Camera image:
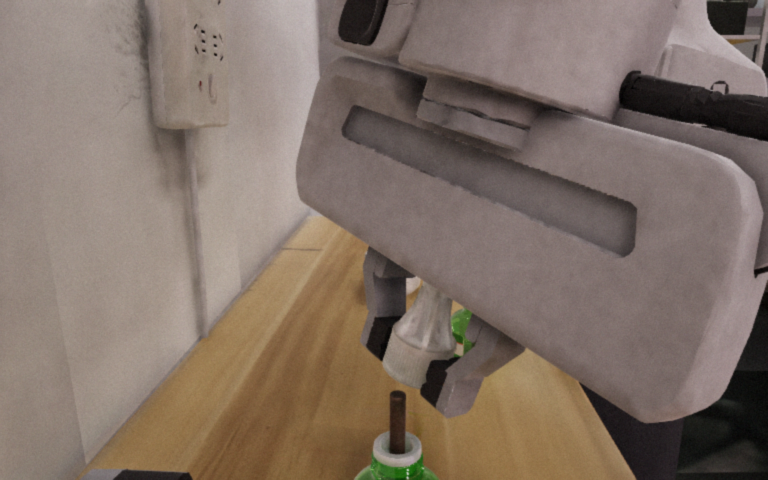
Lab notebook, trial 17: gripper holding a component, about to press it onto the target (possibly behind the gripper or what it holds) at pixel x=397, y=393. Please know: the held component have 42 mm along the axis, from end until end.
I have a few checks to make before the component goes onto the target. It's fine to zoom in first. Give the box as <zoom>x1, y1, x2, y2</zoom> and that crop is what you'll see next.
<zoom>330, 310, 470, 450</zoom>
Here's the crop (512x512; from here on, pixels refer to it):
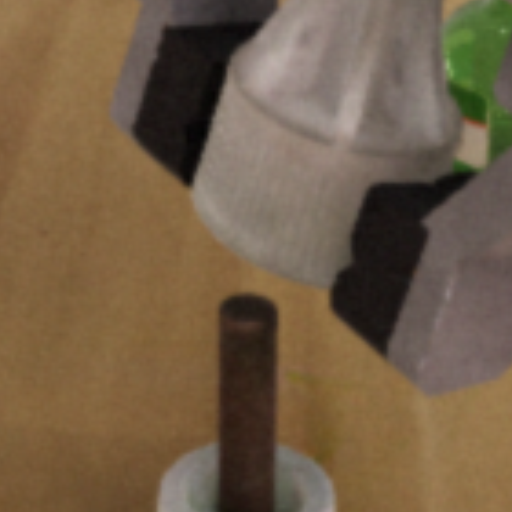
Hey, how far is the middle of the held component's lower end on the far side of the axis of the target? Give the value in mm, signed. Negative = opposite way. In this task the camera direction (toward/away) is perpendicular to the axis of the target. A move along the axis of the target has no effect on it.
4.6
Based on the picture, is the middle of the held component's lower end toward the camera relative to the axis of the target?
No
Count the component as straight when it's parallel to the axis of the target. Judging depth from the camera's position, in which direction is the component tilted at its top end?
Toward the camera's position
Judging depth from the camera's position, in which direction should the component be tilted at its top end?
Away from the camera's position
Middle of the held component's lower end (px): [310, 220]
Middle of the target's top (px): [248, 307]
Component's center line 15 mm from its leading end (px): [342, 108]
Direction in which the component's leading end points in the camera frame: [-0.23, 0.93, 0.30]
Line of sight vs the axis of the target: 60°
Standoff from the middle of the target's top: 8.8 mm
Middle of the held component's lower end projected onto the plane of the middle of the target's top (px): [309, 288]
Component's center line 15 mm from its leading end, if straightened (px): [312, 100]
